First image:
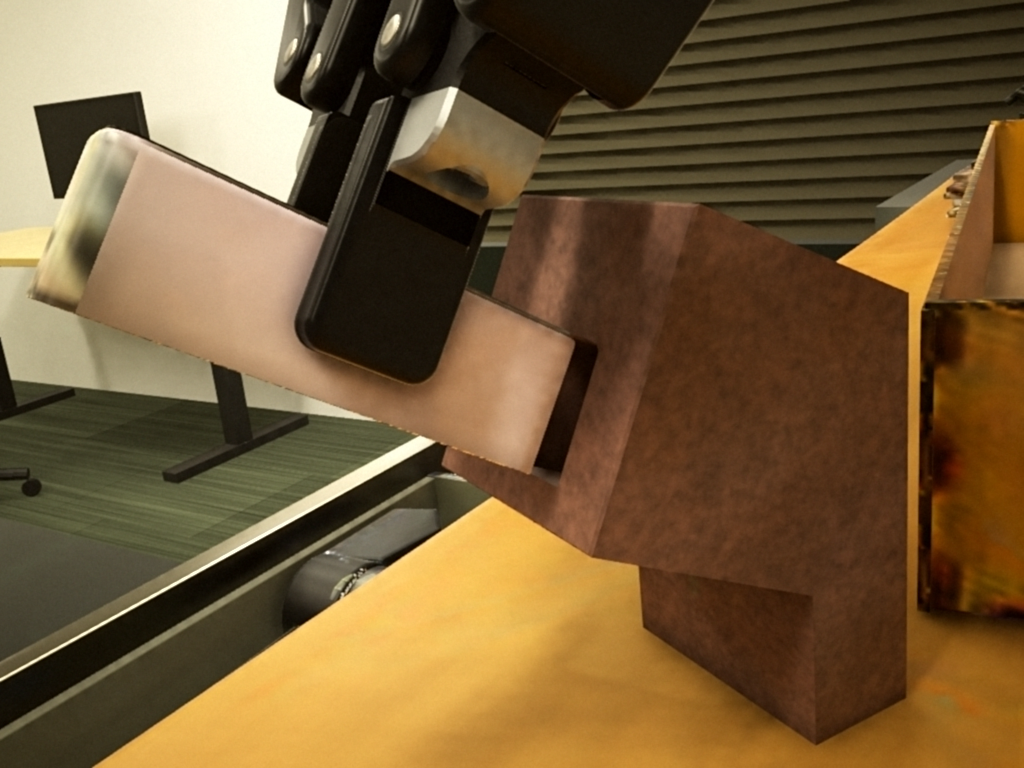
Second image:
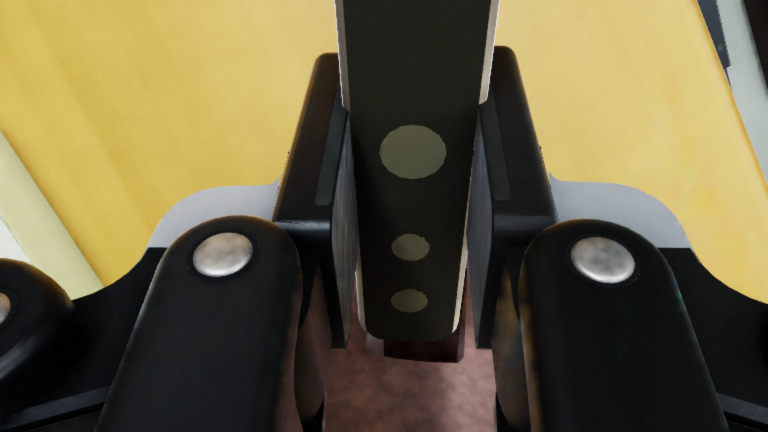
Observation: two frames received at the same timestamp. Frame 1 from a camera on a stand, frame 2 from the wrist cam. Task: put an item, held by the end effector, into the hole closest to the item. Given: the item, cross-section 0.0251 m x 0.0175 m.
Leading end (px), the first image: (537, 402)
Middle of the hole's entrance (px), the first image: (552, 404)
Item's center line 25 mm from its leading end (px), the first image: (416, 353)
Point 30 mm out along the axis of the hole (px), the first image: (403, 364)
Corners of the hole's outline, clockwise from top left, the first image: (547, 327), (601, 342), (557, 487), (507, 460)
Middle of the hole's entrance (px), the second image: (419, 307)
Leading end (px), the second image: (409, 290)
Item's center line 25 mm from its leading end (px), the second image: (411, 194)
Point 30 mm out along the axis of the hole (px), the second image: (425, 182)
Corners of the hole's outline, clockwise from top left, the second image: (382, 260), (467, 267), (463, 365), (362, 354)
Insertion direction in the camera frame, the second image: [0.01, 0.79, 0.61]
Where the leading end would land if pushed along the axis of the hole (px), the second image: (408, 306)
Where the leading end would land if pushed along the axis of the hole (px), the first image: (558, 407)
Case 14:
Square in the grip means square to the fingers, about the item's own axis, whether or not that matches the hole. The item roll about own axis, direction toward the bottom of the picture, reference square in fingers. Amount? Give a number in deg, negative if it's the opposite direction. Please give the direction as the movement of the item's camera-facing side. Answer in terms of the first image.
0
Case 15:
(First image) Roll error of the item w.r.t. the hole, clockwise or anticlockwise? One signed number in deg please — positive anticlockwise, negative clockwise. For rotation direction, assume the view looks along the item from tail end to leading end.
5
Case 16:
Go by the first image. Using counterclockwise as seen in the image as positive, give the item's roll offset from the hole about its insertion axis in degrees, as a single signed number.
5
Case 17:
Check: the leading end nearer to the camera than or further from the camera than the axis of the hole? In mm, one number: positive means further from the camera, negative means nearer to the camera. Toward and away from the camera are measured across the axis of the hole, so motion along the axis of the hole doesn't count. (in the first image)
-2.1
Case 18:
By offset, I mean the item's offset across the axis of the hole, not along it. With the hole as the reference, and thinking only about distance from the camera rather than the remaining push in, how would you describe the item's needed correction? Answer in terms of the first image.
Further from the camera
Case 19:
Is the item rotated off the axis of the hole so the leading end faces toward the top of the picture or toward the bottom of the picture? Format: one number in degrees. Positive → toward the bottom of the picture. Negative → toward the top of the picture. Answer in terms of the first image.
6
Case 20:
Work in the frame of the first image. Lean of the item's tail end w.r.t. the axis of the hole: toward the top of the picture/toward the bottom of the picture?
Up
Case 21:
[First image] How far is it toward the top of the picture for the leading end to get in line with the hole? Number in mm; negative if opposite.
0.3
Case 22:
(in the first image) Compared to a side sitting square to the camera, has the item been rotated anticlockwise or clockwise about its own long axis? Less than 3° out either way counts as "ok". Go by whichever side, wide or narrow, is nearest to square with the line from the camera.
Anticlockwise
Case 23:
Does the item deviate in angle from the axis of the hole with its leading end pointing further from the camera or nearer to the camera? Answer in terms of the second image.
Further
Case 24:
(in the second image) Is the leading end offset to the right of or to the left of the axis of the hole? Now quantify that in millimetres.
2.1 mm left
